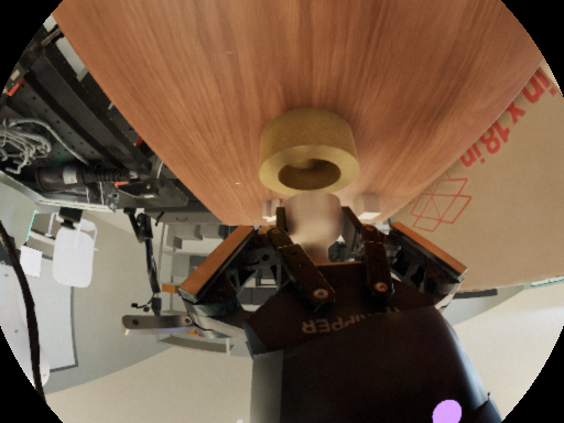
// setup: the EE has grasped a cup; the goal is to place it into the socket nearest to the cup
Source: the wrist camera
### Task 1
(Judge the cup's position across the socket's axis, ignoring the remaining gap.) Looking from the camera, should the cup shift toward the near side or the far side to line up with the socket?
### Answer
Near side
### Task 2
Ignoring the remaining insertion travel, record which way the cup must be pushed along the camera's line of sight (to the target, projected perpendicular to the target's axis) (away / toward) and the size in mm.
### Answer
Toward, 12.4 mm
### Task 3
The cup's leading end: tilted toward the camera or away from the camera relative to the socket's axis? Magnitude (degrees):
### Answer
0 degrees
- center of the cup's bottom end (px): (312, 203)
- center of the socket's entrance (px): (309, 176)
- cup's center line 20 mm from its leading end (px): (313, 227)
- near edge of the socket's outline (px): (308, 158)
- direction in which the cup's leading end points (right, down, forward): [-0.01, -0.94, 0.34]
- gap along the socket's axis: 18.4 mm
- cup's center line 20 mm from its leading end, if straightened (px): (313, 227)
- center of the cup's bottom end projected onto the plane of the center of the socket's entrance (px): (310, 183)
